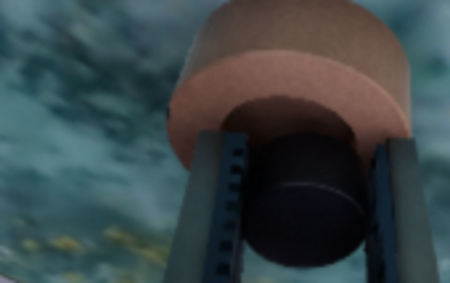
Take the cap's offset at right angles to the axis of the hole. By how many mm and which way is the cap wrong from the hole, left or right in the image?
4.7 mm right
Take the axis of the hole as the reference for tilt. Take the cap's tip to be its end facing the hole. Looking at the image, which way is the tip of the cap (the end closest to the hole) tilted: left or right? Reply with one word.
left
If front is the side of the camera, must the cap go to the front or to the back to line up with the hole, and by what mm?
To the front, 5.8 mm.
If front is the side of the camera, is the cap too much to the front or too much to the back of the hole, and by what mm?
Too much to the back, 5.8 mm.
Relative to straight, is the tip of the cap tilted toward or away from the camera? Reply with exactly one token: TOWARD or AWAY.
AWAY
